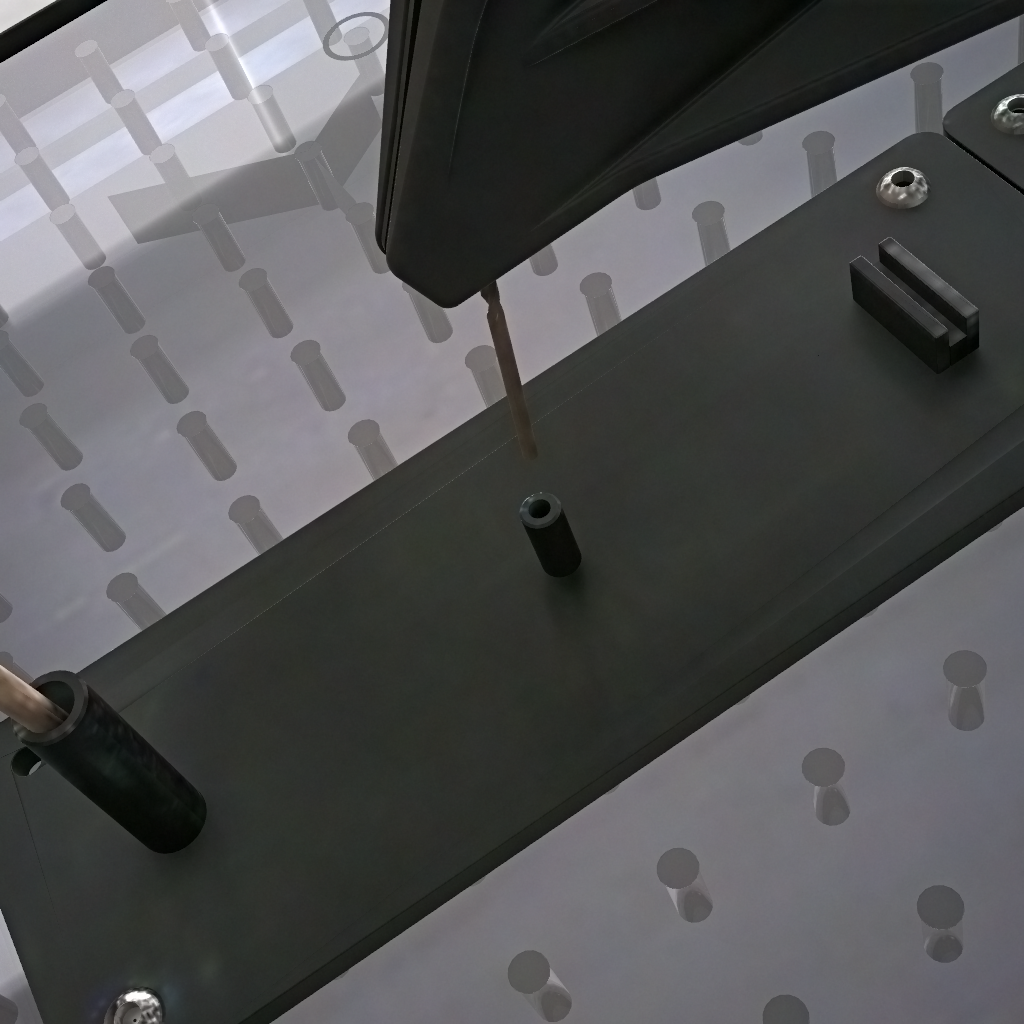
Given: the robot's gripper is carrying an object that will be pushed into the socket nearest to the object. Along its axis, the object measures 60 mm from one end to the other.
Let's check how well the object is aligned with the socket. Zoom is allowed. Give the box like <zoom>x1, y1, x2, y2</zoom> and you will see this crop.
<zoom>400, 300, 640, 540</zoom>
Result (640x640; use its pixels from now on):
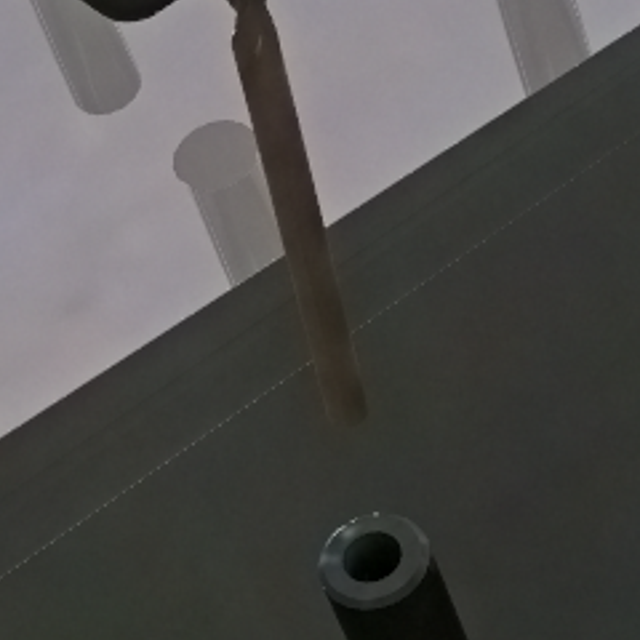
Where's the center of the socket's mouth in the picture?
[372, 557]
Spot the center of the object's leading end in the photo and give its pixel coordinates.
[348, 413]
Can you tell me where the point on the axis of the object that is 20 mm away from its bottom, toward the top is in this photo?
[289, 177]
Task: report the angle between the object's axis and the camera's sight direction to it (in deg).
37 degrees
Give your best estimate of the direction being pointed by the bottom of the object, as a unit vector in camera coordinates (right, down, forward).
[0.16, 0.56, 0.81]
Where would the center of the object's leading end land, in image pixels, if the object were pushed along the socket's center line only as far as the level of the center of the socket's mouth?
[394, 523]
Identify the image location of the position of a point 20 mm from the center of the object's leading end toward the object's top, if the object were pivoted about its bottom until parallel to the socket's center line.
[251, 182]
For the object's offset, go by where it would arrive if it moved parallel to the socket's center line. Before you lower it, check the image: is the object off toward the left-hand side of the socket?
No
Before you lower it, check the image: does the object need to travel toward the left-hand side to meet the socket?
Yes
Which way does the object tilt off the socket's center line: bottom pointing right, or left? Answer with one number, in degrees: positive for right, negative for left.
-5
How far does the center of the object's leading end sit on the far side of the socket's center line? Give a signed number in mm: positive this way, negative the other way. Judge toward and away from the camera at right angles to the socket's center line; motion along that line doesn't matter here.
1.5
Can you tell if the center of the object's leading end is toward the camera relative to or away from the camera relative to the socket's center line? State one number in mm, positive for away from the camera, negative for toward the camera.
1.5
